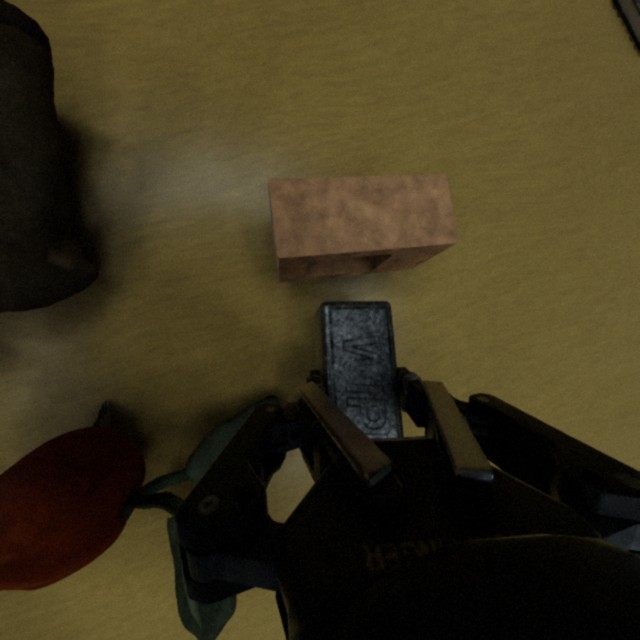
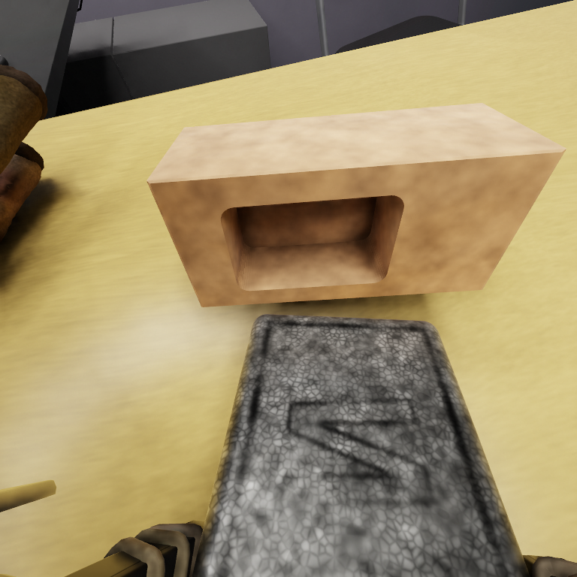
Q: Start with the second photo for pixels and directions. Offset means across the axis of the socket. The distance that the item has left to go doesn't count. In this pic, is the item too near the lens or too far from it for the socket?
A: Too far

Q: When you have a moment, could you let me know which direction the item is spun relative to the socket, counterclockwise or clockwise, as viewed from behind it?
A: Clockwise

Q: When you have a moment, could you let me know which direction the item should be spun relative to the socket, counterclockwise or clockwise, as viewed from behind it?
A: Counterclockwise

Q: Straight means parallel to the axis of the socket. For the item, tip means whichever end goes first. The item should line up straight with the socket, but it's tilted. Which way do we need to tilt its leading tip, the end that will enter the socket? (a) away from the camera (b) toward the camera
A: b

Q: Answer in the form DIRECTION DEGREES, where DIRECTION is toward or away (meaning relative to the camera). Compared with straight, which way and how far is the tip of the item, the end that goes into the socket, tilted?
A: away 5

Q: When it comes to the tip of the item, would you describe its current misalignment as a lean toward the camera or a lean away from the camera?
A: Away

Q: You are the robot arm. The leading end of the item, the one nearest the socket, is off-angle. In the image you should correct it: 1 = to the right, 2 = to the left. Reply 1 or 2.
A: 2

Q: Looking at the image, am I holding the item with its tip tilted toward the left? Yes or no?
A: No

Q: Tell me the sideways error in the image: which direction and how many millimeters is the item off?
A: Right, 3.7 mm

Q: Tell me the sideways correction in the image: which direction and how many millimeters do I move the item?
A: Left, 3.7 mm

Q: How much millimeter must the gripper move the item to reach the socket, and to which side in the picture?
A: 3.7 mm to the left
